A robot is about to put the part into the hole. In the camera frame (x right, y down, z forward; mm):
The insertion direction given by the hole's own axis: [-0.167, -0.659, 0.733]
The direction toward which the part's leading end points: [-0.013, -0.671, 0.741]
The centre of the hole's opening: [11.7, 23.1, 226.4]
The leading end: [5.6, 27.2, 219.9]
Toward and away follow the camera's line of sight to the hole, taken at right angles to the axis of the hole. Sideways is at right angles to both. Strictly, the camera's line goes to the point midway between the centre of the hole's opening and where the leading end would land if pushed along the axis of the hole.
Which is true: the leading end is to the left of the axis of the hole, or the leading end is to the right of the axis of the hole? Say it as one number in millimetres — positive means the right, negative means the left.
-7

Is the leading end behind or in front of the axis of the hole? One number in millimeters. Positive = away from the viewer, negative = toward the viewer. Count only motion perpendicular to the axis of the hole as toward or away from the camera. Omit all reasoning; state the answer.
-3

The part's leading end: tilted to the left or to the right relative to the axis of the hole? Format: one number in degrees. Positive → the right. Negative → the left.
9
